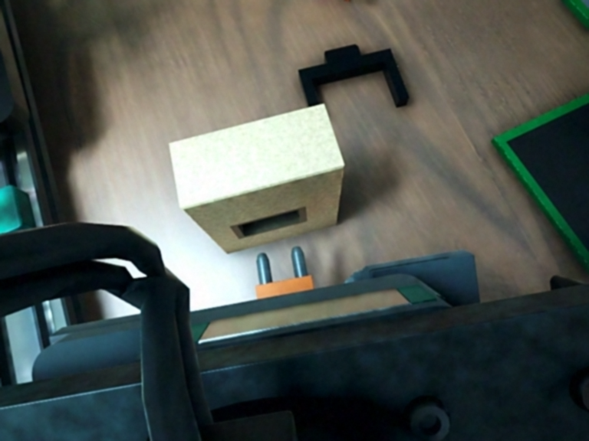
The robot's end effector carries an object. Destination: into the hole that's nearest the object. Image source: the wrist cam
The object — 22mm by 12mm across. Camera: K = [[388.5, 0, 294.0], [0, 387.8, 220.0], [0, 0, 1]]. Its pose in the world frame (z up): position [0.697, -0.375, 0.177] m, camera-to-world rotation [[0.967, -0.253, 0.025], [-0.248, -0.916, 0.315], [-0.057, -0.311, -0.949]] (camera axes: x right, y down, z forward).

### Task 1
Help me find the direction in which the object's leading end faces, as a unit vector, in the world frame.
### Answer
[0.07, 0.99, -0.07]

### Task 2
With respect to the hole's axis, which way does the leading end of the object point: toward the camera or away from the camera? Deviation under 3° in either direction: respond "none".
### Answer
Away

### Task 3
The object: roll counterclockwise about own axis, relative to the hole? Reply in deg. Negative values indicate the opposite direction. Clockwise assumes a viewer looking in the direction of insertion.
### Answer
-1

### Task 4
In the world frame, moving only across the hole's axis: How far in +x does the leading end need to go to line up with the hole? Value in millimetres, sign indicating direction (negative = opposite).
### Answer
-0.8

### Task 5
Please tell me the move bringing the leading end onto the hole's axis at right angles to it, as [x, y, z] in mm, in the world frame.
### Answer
[-0.8, 0.0, -5.4]

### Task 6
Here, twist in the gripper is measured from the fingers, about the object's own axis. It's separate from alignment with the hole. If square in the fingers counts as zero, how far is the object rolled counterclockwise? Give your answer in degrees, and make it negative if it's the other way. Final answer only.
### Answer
0

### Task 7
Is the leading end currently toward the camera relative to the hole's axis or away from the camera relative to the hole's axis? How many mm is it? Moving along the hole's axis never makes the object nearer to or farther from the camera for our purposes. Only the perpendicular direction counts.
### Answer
Toward, 5.5 mm

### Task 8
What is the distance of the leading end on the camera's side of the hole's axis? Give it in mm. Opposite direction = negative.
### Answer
5.5

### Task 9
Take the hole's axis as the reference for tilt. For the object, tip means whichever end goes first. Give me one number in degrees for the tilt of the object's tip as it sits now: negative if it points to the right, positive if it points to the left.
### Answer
-4°

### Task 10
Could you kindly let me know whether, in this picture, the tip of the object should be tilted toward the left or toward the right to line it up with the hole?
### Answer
The tip should be tilted toward the left.

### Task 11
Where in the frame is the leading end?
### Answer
(278, 250)

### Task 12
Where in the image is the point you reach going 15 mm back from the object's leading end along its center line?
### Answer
(284, 286)

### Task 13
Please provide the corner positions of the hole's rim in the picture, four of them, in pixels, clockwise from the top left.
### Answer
(237, 225), (298, 209), (300, 221), (244, 236)

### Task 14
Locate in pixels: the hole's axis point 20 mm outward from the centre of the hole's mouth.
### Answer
(281, 267)

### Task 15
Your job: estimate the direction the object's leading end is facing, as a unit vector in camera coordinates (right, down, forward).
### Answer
[-0.18, -0.91, 0.38]

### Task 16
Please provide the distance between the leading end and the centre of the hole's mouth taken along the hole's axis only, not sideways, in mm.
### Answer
14.1 mm

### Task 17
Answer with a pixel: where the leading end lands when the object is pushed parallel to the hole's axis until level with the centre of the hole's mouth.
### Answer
(271, 219)

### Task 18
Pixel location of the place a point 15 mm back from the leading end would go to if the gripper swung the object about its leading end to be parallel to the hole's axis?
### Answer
(287, 286)

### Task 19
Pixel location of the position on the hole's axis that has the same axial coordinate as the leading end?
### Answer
(278, 254)
